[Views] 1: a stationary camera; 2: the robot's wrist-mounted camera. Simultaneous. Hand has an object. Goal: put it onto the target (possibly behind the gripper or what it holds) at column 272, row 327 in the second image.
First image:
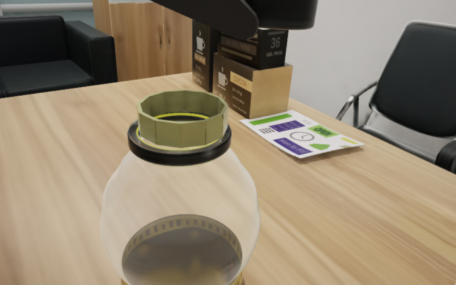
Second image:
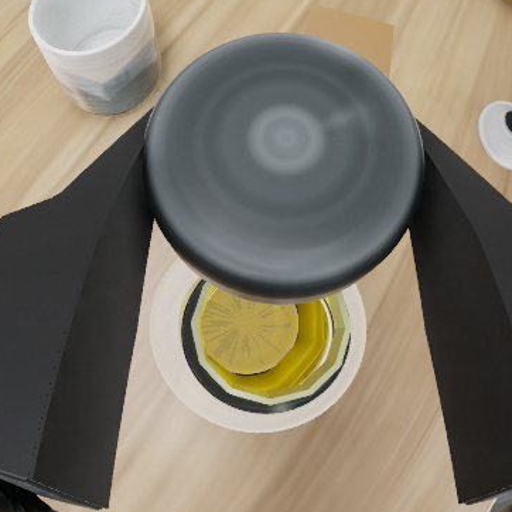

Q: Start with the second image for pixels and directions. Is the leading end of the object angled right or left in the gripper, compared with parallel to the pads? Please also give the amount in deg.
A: 0°
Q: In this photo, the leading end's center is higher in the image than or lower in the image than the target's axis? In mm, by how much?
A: higher, 24 mm
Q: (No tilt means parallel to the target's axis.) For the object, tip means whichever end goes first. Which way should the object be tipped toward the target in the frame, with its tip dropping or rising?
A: rising
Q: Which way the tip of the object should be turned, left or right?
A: It should be turned to the left.
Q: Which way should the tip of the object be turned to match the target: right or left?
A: Left
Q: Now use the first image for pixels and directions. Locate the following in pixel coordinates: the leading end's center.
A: x=249, y=19
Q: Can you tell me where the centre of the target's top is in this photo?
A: x=182, y=104
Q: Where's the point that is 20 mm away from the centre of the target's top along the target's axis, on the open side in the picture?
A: x=181, y=52
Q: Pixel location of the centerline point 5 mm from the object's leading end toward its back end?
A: x=251, y=2
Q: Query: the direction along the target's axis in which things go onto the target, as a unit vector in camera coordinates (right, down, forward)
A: [-0.04, 0.88, 0.47]
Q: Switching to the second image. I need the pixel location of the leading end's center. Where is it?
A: x=281, y=174
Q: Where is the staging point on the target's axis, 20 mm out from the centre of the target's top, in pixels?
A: x=282, y=329
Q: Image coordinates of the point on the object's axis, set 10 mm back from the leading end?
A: x=285, y=148
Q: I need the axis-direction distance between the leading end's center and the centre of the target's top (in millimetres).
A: 34 mm
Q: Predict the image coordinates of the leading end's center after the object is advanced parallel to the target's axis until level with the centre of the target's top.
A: x=265, y=221
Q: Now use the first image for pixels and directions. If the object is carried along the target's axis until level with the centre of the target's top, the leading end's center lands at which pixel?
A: x=242, y=116
